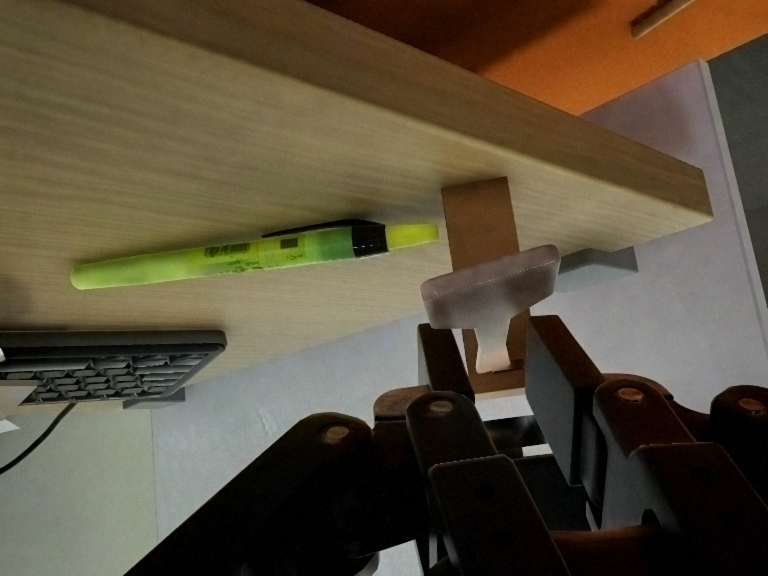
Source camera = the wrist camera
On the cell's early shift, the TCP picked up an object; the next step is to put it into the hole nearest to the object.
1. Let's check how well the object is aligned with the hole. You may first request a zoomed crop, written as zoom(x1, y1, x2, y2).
zoom(440, 320, 540, 420)
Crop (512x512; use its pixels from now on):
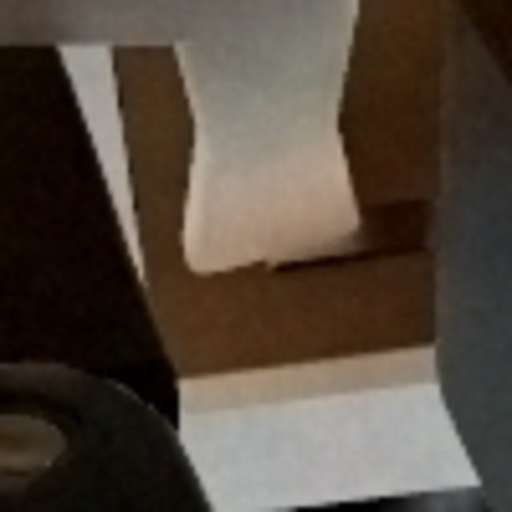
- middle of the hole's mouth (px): [348, 235]
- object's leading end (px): [270, 235]
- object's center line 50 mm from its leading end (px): [266, 145]
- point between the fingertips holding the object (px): [243, 184]
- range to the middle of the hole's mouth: 26.6 cm
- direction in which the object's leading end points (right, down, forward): [0.15, 0.20, 0.97]
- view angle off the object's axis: 5.6 degrees
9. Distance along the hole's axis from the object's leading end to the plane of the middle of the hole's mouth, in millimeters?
Unclear when looking along the axis: probably 1 to 28 mm. A side view would help.
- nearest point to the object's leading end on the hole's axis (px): [347, 222]
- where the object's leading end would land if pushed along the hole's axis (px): [274, 247]
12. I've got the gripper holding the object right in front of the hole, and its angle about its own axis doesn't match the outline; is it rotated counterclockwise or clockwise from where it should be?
It's rotated 8.1° counterclockwise from where it should be.
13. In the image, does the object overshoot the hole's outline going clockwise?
No.
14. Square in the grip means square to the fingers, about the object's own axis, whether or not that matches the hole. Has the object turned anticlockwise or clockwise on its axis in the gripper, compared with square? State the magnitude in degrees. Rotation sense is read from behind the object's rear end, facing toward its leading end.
anticlockwise, 11.4 degrees
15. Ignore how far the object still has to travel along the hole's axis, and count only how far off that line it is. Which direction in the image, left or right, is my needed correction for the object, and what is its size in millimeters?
Right, 5.1 mm
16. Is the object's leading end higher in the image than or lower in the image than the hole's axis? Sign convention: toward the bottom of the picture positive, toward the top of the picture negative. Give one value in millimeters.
0.7
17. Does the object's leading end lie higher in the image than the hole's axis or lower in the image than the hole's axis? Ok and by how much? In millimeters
lower, 0.7 mm
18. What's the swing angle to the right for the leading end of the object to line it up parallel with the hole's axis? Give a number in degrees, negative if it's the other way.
1.3
